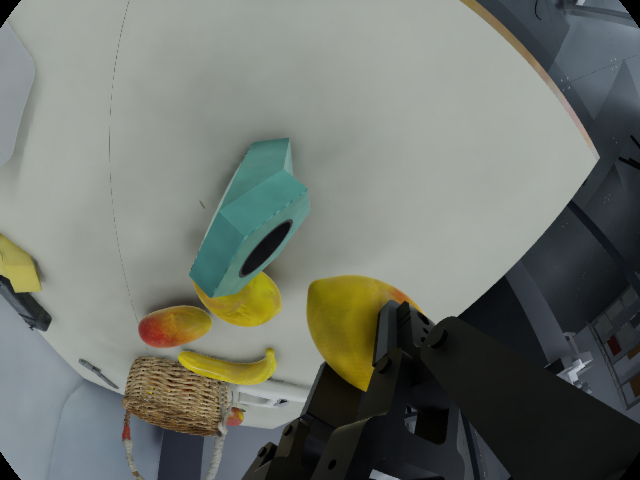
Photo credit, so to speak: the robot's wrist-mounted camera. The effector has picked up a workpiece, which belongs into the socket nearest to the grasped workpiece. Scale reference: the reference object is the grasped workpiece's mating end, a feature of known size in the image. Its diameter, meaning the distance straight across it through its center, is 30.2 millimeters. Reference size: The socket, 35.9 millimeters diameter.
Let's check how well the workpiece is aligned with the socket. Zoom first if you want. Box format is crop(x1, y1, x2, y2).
crop(200, 200, 410, 410)
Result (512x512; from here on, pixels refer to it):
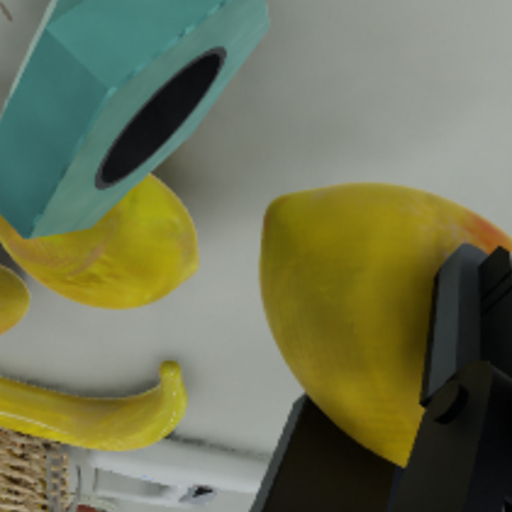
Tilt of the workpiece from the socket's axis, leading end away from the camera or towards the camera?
Away
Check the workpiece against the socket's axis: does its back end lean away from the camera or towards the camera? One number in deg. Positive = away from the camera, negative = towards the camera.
-9
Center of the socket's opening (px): (162, 119)
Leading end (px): (270, 203)
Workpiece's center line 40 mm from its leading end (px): (421, 331)
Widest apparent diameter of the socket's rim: 171 px
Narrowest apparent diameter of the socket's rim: 38 px
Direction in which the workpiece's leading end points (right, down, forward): [-0.75, -0.62, 0.24]
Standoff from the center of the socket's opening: 28.3 mm
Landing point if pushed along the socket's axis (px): (169, 111)
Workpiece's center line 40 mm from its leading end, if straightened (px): (416, 328)
